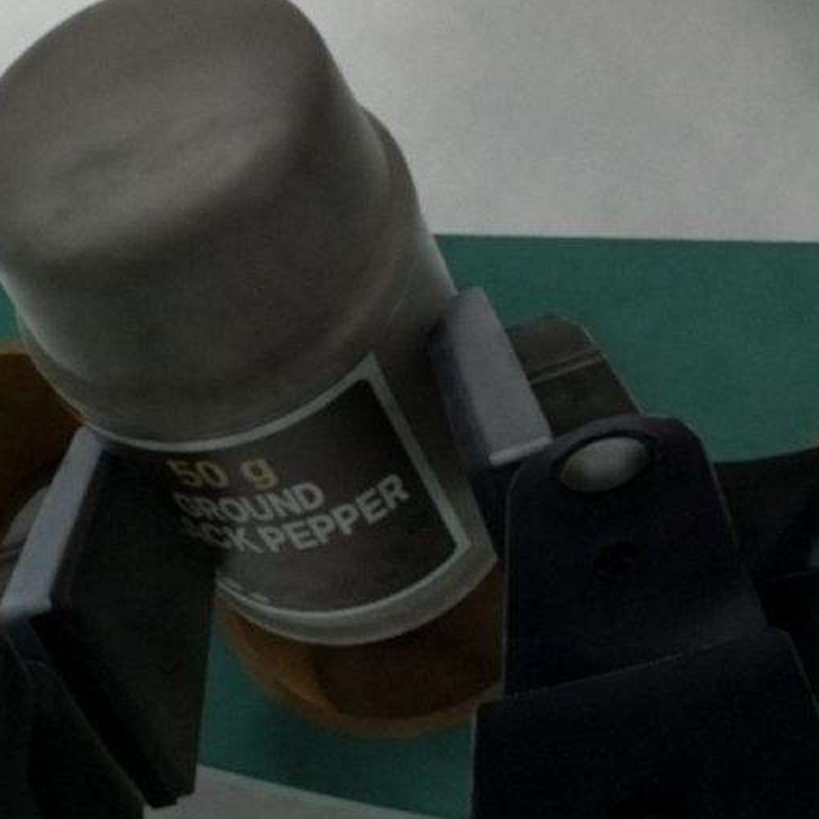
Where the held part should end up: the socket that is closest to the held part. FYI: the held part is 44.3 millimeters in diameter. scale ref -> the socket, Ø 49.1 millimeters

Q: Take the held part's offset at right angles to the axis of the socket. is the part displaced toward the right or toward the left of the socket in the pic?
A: toward the left
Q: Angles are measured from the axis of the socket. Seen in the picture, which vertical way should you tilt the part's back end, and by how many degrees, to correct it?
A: Down, 2°
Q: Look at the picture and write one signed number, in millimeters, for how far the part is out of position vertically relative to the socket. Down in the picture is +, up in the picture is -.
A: -3.5 mm
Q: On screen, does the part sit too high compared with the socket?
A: Yes
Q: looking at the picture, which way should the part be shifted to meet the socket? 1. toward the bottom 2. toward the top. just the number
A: 1
